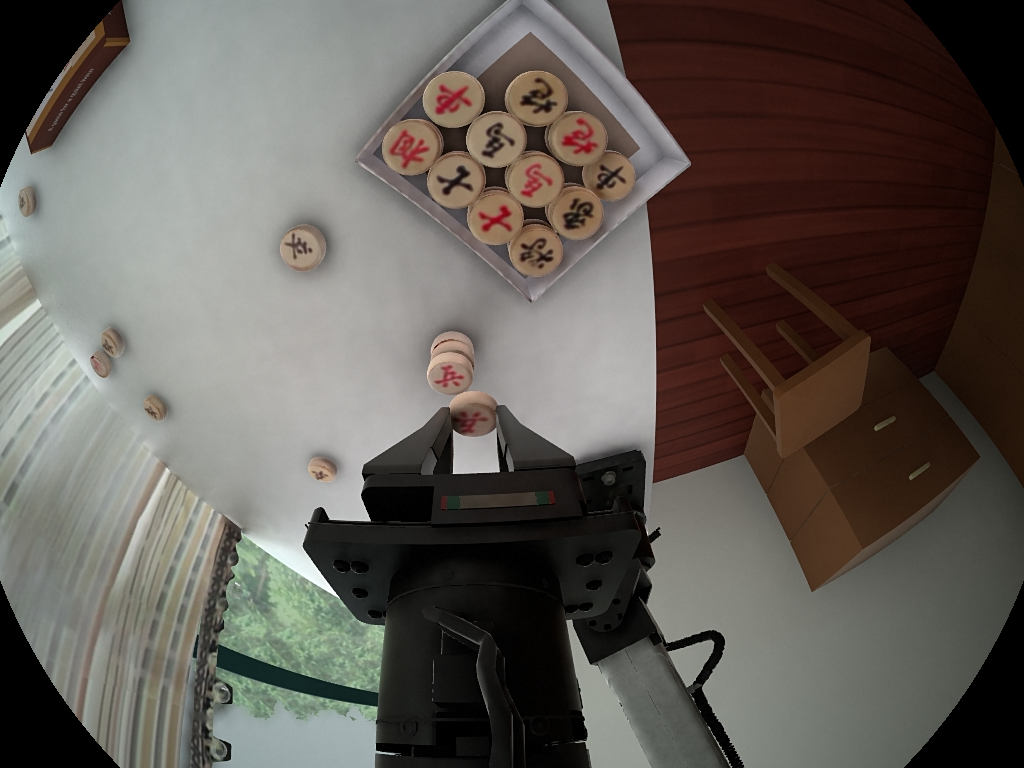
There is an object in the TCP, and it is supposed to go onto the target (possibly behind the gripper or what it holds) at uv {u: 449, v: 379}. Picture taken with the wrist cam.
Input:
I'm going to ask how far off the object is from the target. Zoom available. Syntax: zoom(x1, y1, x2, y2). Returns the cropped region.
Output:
zoom(410, 310, 570, 470)
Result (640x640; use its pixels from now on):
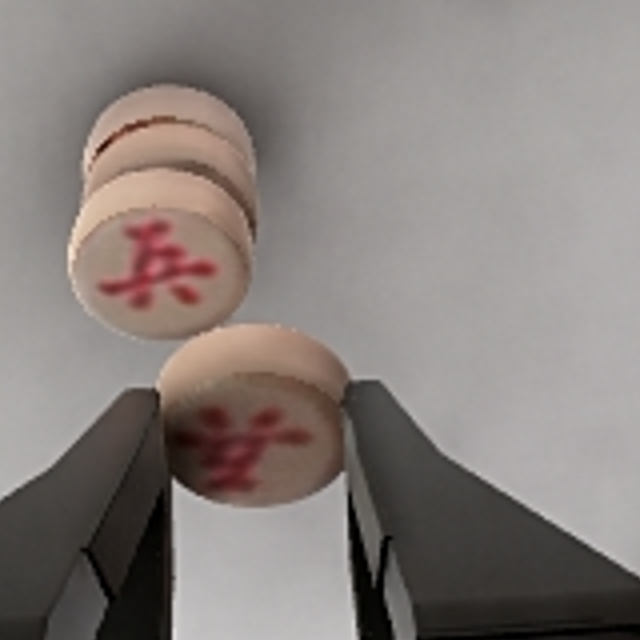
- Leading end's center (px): (254, 391)
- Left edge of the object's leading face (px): (155, 388)
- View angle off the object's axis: 45°
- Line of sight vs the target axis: 39°
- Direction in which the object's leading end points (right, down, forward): [-0.08, -0.66, 0.75]
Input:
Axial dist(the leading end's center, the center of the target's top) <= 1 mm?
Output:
No
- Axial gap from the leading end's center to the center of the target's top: 22.9 mm
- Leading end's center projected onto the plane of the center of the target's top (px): (254, 280)
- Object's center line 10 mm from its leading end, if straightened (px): (255, 445)
